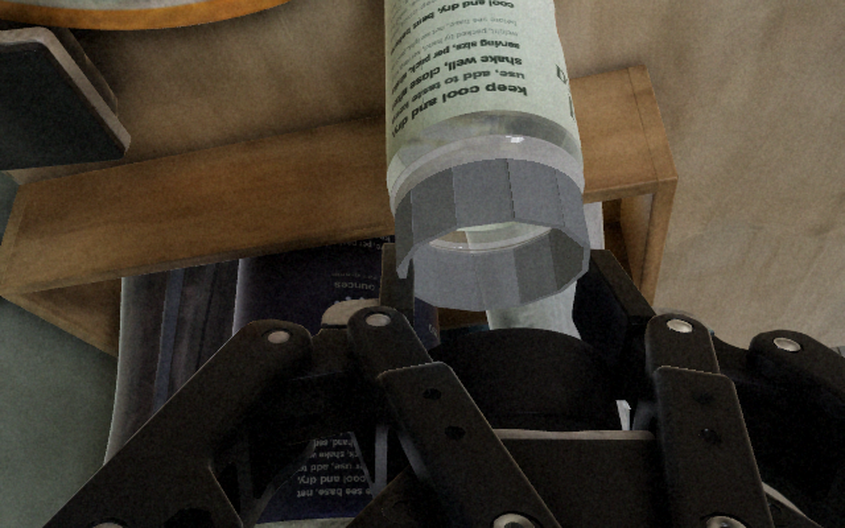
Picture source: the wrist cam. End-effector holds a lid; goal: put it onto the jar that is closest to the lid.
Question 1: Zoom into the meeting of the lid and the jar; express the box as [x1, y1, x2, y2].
[280, 188, 620, 528]
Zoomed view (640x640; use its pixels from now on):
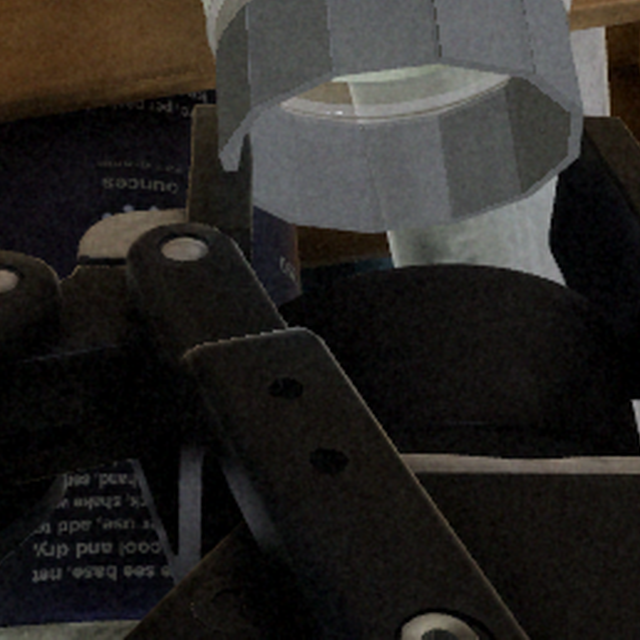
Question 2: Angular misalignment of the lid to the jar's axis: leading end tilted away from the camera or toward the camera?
Away
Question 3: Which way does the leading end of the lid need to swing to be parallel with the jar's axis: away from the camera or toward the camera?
Toward
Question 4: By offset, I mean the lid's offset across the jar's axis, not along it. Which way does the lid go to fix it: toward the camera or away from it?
Toward the camera, 20.3 mm.
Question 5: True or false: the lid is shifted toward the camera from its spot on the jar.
False
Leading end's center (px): (420, 374)
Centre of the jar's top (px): (402, 156)
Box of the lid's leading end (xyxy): [225, 262, 619, 463]
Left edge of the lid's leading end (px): (227, 392)
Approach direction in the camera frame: [-0.05, -0.88, 0.48]
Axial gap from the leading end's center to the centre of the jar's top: 20.2 mm
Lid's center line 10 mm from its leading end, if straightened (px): (429, 454)
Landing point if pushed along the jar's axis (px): (404, 227)
